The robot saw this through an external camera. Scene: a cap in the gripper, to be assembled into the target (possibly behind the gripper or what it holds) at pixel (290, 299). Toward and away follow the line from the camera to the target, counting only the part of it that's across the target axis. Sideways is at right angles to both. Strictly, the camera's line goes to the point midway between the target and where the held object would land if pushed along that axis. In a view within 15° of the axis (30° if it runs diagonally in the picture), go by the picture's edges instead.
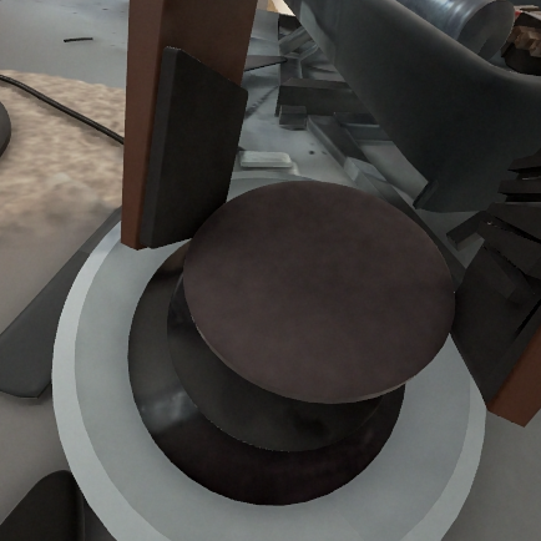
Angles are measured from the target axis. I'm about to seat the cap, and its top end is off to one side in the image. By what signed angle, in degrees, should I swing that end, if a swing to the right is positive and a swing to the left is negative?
10°
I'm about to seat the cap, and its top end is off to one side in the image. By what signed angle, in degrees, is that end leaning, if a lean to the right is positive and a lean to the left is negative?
-10°
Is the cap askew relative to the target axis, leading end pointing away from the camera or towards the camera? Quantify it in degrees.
1° towards
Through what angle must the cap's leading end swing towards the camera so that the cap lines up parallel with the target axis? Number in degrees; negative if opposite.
-1
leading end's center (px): (314, 267)
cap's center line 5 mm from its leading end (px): (317, 253)
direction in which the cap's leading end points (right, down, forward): [-0.03, 0.69, 0.72]
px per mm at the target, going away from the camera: 3.1
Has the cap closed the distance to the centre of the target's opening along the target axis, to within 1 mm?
no
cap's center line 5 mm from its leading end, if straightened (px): (320, 254)
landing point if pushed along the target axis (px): (296, 301)
